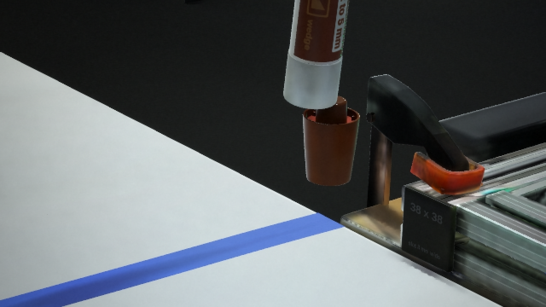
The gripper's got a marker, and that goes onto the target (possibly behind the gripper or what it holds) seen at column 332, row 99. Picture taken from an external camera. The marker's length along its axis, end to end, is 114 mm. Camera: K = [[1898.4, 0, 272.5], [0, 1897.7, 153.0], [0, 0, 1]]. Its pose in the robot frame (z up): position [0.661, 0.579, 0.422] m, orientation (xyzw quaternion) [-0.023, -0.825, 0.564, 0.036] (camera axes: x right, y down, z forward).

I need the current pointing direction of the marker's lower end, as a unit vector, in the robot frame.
[0.06, -0.11, -0.99]
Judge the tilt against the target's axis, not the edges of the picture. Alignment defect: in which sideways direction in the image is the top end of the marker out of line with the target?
Right
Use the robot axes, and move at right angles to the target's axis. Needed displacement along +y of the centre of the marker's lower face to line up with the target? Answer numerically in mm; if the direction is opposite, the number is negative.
-1.6
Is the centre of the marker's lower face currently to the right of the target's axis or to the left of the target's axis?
Left
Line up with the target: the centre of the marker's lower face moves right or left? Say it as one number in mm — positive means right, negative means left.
7.3
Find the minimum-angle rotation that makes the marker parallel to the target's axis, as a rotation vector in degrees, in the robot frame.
[6, 3, 0]
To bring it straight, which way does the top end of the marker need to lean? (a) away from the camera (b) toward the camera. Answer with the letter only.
a
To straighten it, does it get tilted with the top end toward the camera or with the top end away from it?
Top away
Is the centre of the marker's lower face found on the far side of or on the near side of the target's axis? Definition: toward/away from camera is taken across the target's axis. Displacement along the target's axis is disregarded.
Near side
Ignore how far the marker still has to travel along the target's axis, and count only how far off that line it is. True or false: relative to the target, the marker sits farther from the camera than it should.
False
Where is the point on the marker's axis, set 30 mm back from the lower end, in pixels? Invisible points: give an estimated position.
(320, 14)
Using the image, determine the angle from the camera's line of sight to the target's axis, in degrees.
71 deg
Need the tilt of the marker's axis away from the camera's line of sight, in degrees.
65 deg
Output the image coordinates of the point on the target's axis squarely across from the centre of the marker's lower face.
(332, 96)
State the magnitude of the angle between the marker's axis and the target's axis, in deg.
7 deg
